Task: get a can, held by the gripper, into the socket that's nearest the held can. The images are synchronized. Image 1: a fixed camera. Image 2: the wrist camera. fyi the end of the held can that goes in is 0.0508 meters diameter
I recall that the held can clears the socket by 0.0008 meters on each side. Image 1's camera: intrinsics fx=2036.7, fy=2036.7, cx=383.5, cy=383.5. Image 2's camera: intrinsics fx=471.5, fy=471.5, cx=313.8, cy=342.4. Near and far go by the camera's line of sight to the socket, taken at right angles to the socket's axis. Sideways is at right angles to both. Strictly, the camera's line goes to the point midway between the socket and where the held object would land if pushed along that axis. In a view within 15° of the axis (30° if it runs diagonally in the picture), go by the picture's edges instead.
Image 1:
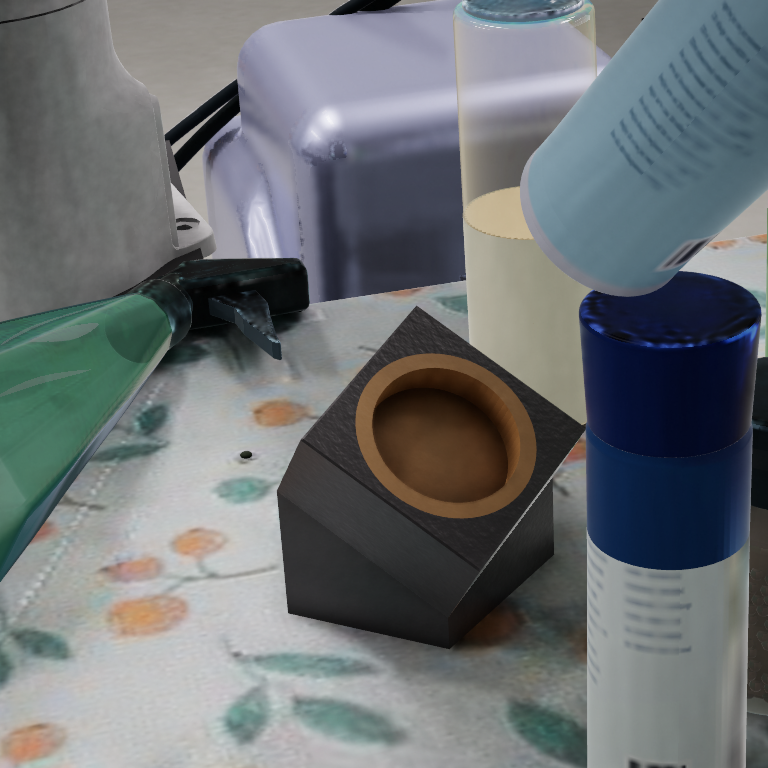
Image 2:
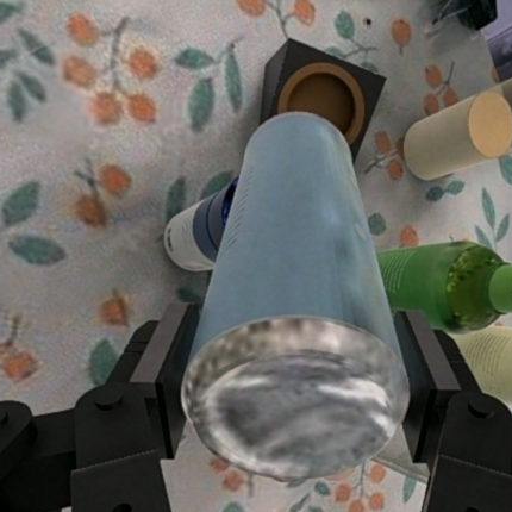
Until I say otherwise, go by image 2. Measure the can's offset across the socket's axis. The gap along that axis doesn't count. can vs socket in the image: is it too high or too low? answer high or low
low
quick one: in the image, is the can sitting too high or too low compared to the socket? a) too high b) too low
b
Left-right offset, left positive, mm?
19 mm
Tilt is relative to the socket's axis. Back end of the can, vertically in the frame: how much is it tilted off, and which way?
8°, down
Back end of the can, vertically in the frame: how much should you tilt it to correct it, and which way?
8°, up
